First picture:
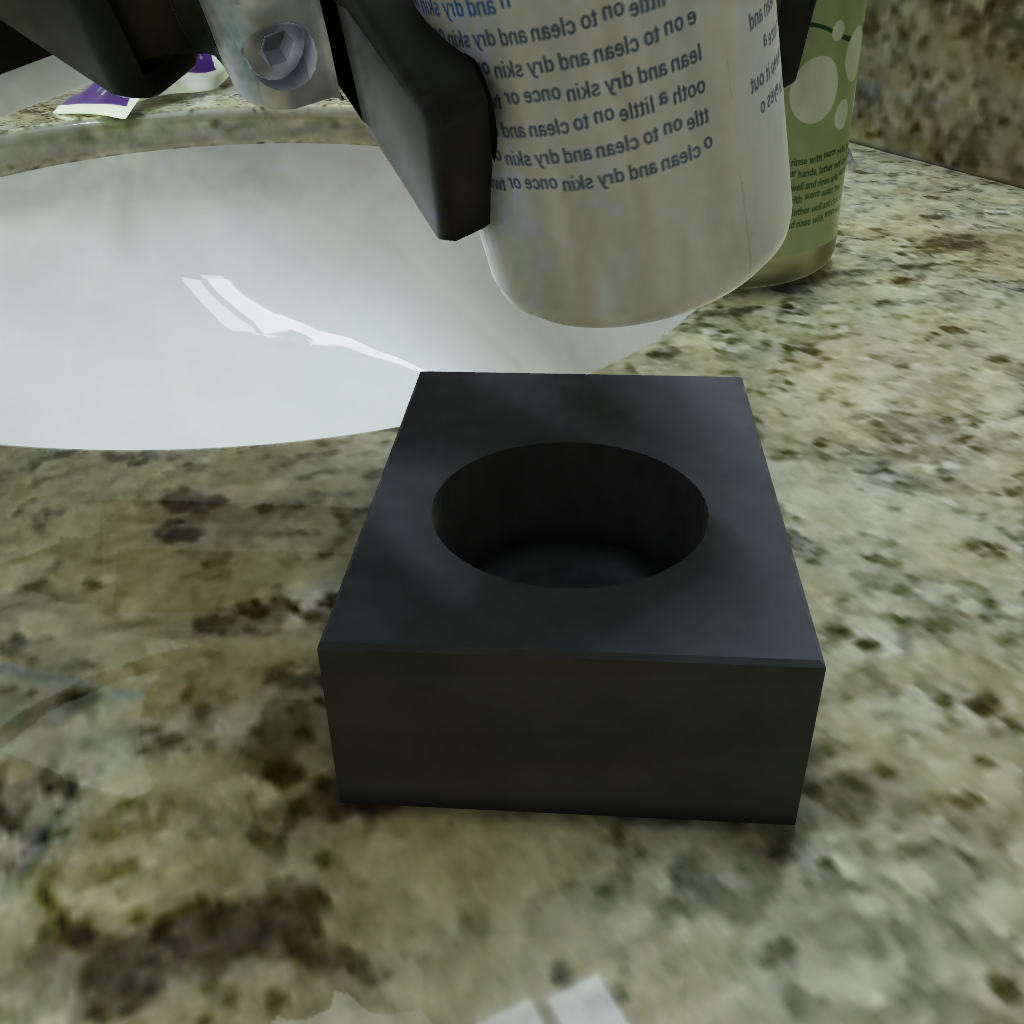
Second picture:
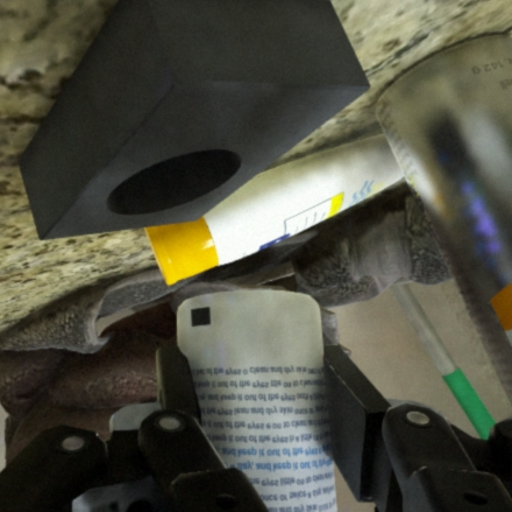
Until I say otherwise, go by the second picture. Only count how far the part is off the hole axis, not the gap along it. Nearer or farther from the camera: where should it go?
nearer
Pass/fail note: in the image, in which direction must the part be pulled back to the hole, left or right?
Left
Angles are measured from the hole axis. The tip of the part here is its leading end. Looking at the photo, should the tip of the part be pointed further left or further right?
It should be pointed further left.
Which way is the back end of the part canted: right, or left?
It's canted left.
